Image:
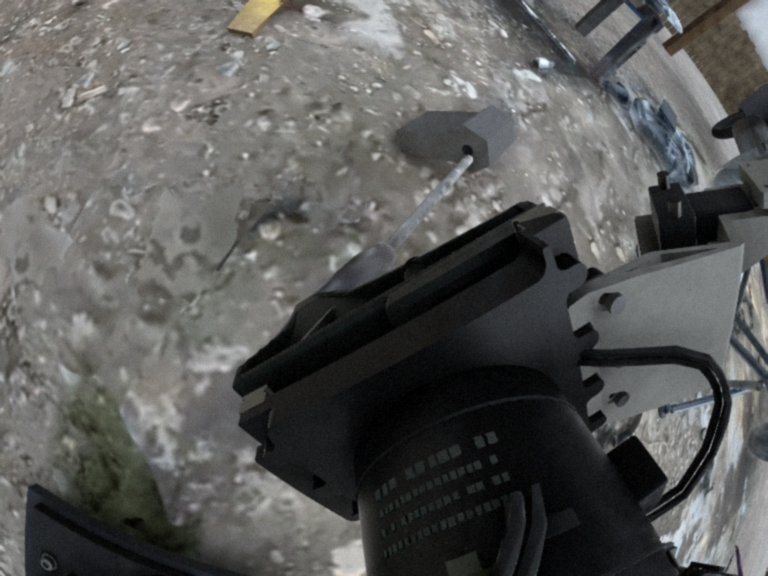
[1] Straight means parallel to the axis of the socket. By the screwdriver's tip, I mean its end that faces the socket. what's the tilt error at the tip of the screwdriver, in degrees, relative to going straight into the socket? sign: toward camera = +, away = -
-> -8°

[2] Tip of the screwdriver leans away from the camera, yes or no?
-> Yes

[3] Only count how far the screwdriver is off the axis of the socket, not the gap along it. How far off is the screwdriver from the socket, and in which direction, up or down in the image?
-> 6.5 mm down

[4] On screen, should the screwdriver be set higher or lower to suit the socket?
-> higher

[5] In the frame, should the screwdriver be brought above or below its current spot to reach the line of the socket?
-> Above

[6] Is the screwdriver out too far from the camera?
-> Yes
